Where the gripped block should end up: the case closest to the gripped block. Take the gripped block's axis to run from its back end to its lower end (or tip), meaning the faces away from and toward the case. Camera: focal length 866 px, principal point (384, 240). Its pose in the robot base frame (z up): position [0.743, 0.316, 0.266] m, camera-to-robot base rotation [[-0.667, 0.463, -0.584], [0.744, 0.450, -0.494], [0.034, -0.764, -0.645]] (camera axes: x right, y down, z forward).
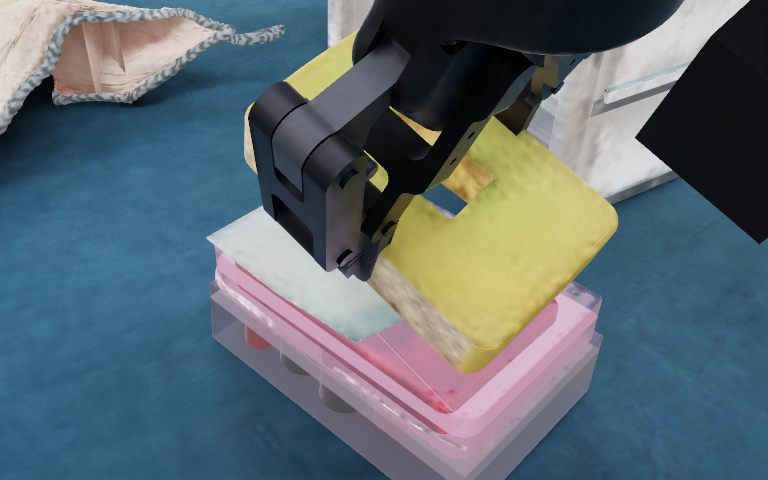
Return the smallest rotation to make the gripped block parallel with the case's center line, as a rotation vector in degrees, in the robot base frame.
[20, -12, 0]
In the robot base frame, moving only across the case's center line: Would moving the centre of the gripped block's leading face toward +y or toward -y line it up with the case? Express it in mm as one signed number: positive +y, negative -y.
-4
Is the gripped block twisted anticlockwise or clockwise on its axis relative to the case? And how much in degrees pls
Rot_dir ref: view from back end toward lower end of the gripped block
1 degree clockwise
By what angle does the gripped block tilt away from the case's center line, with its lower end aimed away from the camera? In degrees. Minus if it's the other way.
22
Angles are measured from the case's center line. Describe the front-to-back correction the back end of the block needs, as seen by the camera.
Leaning away from the camera
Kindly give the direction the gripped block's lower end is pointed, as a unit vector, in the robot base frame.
[-0.21, -0.35, -0.92]
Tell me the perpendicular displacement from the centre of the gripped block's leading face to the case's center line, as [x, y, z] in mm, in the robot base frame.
[4.1, -4.5, 0.0]
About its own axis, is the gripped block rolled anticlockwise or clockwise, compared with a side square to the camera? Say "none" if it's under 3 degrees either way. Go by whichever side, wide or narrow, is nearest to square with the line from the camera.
clockwise
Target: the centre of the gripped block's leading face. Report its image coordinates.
(418, 203)
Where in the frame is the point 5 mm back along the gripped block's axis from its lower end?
(421, 196)
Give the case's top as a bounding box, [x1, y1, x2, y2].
[198, 152, 605, 428]
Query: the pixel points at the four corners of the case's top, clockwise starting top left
(198, 239), (347, 152), (605, 295), (468, 428)
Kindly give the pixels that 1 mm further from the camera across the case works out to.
1.8
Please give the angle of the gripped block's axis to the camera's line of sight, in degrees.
31
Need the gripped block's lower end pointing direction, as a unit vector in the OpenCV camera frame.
[-0.15, 0.45, 0.88]
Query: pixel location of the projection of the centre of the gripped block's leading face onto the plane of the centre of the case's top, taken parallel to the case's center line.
(413, 267)
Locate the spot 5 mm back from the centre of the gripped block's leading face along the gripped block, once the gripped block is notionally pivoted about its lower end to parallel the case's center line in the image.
(419, 192)
